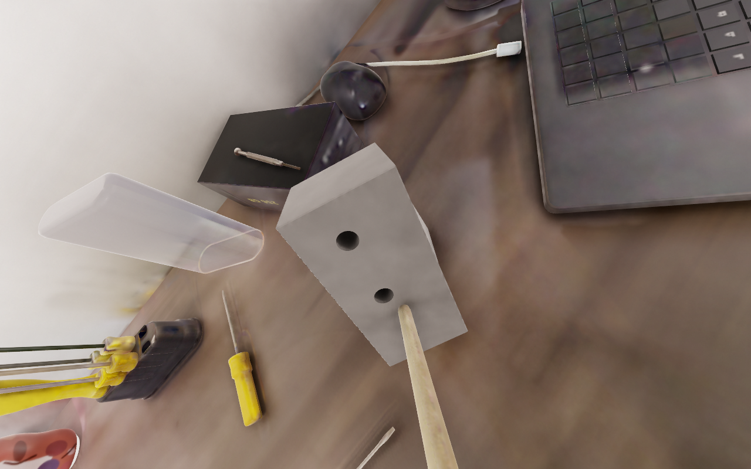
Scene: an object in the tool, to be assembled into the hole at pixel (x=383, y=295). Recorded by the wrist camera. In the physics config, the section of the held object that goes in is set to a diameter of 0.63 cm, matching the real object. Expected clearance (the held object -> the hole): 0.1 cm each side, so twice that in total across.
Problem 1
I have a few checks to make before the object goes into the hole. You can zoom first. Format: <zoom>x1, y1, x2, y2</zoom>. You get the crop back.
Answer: <zoom>340, 270, 450, 380</zoom>
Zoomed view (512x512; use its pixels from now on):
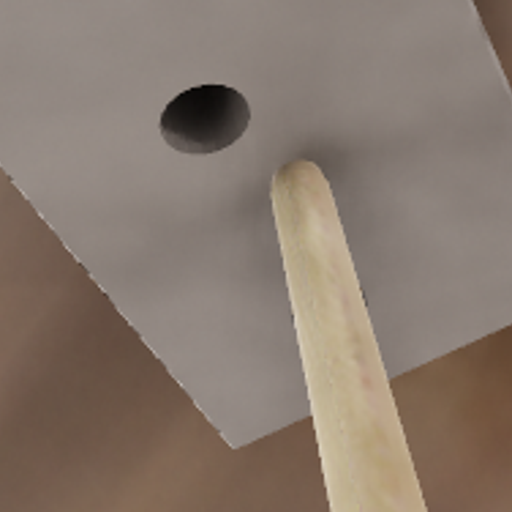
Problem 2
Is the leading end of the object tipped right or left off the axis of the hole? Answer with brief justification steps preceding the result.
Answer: Leading end at (295, 171)
20 mm back along its center line: (340, 359)
If it were straight, that would be at (359, 356)
The difference has a component of 18.4 px left
At about 12.47 px/mm, that's 18.4 / 12.47 = 1.5 mm
Its rear end leans asin(1.5 / 20) = 4° that way, so its leading end points right
Answer: Right
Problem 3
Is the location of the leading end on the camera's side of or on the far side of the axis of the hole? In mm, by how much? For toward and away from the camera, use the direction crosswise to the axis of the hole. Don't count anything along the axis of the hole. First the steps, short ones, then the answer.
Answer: Leading end at (295, 171), hole at (205, 120)
Gap along the axis ≈ 0.5 mm
Pushed straight in, it lands at (293, 167)
Its miss has a component of 72.2 px away from the camera
Scale that way ≈ 7.72 px/mm
Offset = 72.2 / 7.72 = 9.4 mm
Answer: Far side, 9.4 mm
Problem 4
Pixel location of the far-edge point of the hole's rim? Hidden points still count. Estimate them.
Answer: (215, 152)
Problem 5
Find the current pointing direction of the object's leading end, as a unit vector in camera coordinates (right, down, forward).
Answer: [-0.09, -0.50, 0.86]
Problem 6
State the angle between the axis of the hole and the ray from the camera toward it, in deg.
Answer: 45 degrees
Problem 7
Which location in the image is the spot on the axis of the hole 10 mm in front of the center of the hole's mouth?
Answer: (228, 203)
